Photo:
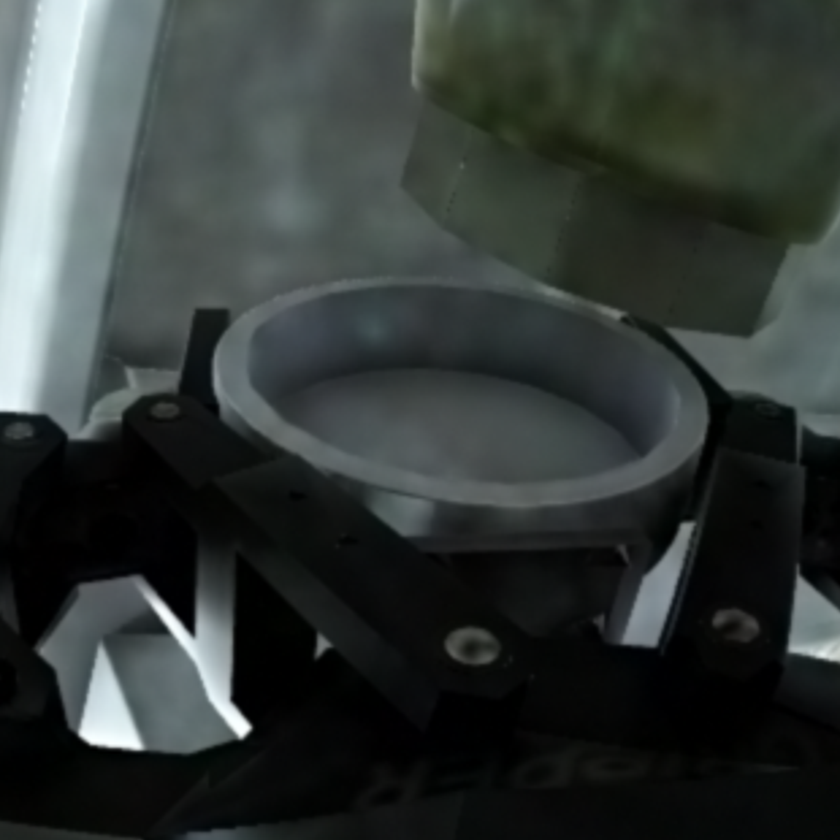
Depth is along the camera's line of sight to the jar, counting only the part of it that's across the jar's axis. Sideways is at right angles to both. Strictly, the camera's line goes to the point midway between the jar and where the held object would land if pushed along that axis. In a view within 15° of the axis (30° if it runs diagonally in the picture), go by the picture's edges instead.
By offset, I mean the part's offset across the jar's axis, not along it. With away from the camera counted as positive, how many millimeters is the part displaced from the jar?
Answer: -26.6 mm
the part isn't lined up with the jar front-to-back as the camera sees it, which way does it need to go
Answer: back, away from the camera
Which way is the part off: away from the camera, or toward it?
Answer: toward
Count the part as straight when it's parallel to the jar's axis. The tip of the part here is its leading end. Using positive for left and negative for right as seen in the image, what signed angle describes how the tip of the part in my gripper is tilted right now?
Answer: 12°
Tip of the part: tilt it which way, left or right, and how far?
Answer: 12° to the right
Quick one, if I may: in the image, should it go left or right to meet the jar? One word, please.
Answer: right
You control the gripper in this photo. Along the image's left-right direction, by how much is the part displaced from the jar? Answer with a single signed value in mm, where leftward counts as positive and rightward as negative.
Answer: +11.6 mm
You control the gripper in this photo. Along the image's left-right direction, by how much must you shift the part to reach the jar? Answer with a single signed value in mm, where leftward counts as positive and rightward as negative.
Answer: -11.6 mm
